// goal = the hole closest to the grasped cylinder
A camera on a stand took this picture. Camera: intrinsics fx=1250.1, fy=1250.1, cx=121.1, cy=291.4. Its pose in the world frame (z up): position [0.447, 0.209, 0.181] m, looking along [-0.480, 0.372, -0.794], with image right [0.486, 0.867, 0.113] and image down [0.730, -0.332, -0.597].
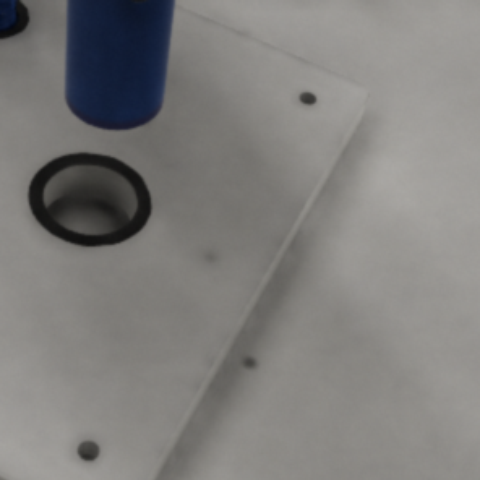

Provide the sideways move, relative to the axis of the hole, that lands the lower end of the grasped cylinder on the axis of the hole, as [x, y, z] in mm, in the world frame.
[-0.4, -1.5, 0.0]

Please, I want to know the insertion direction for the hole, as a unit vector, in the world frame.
[0.00, 0.00, -1.00]

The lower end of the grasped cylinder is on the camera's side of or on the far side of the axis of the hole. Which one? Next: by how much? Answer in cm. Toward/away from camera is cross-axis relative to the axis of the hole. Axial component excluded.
Far side, 0.05 cm

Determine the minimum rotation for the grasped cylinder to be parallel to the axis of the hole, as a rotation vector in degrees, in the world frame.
[-3, 2, 0]

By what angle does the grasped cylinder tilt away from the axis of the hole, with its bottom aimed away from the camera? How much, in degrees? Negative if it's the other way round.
0

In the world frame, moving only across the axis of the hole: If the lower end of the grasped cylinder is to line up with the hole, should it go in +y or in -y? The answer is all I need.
-y

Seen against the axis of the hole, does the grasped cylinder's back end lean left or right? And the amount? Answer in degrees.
Left, 4°

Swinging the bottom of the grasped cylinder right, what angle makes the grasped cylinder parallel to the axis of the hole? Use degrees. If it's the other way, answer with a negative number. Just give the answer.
-4

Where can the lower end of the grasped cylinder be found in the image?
(114, 96)

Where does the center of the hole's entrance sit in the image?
(90, 198)

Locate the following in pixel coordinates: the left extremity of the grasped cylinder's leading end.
(64, 91)

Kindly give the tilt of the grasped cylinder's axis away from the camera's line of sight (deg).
46°

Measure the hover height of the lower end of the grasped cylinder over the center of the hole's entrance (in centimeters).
2.46 cm

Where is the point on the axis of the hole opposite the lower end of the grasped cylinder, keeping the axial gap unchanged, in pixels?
(104, 97)

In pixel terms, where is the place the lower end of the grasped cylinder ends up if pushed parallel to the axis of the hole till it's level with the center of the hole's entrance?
(99, 197)
